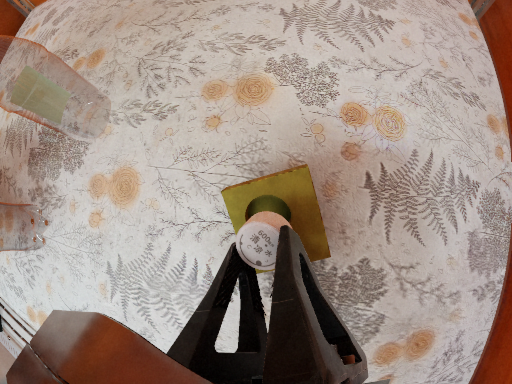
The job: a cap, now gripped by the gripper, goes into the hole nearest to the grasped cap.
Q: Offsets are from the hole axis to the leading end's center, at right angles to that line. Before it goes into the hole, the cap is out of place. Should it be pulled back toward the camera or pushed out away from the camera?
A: Pulled back

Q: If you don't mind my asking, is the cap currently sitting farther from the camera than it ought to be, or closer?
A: farther

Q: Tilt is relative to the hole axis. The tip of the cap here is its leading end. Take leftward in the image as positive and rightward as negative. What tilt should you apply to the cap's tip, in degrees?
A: 11.6°

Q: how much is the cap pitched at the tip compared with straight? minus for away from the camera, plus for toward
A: +4.8°

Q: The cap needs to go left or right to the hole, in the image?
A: Left

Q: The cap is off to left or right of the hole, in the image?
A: Right

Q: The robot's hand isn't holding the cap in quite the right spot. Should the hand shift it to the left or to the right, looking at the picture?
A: It should shift it to the left.
